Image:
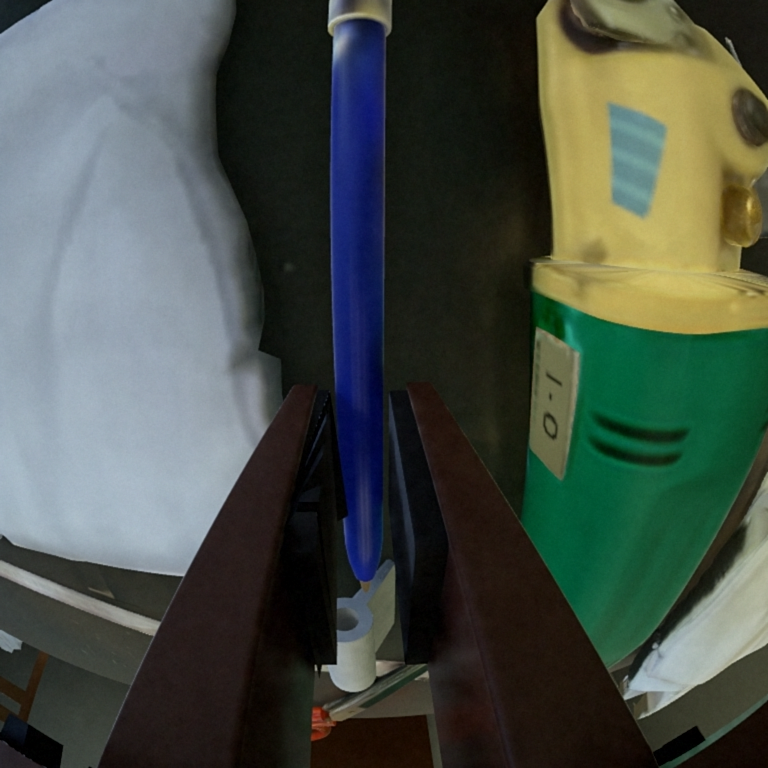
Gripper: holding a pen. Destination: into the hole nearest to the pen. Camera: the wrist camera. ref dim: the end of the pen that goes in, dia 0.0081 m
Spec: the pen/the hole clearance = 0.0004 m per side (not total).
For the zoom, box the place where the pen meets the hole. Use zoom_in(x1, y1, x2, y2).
zoom_in(280, 500, 470, 690)
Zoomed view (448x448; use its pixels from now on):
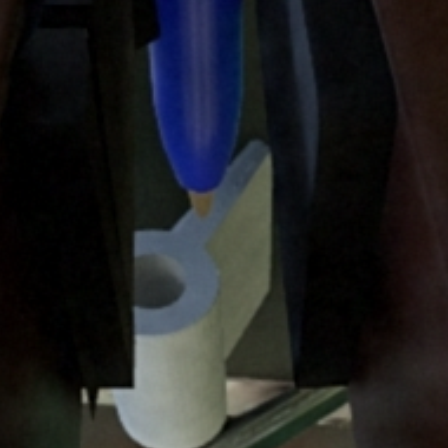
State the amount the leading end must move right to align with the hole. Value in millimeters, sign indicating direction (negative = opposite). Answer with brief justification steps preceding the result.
Leading end at (202, 220), hole at (152, 281)
Gap along the axis ≈ 20.2 mm
Pushed straight in, it lands at (209, 311)
Its miss has a component of 53.5 px right
Scale that way ≈ 8.07 px/mm
Offset = 53.5 / 8.07 = 6.6 mm
=> -6.6
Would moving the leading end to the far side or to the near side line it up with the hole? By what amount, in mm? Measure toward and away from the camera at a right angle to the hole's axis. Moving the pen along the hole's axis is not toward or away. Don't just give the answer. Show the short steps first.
Leading end at (202, 220), hole at (152, 281)
Gap along the axis ≈ 20.2 mm
Pushed straight in, it lands at (209, 311)
Its miss has a component of 35.8 px to the near side
Scale that way ≈ 6.45 px/mm
Offset = 35.8 / 6.45 = 5.6 mm
=> Far side, 5.6 mm
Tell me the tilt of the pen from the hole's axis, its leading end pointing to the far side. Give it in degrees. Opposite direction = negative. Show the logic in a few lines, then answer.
If it were straight, the pen would be seen about 36° from end-on
It's seen about 36° from end-on
Its rear end leans 36 - 36 = 0°
=> 0
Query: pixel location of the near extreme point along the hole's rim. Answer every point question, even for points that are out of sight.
(154, 309)
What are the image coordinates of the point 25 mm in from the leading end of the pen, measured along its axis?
(195, 56)
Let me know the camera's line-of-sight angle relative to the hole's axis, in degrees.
33°
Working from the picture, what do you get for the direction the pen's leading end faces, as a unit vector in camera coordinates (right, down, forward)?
[0.00, 0.93, 0.38]
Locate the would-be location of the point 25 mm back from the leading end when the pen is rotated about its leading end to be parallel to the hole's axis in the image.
(192, 56)
